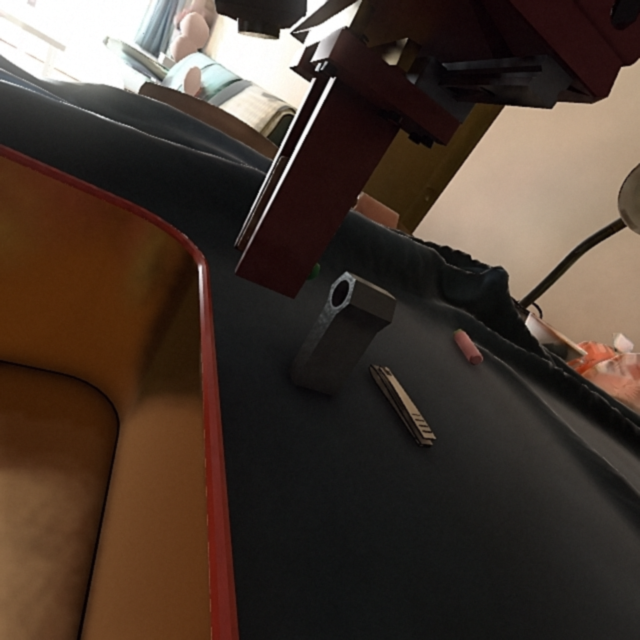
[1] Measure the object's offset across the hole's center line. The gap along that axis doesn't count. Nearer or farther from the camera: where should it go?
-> nearer
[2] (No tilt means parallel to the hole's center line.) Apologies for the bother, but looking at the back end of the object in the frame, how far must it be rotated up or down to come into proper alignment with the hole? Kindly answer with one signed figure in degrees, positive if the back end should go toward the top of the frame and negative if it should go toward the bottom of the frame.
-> +7°
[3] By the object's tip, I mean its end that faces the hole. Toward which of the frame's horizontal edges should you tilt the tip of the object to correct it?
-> Toward the bottom edge
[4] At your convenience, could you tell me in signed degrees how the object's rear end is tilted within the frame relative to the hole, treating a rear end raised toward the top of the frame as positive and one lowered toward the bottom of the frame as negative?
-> -7°
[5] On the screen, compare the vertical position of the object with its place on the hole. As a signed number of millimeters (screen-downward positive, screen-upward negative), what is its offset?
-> -3.9 mm
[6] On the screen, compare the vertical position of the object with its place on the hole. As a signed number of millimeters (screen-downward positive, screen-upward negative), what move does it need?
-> +3.9 mm
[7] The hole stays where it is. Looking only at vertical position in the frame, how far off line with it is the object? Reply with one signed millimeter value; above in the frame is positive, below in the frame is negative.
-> +3.9 mm
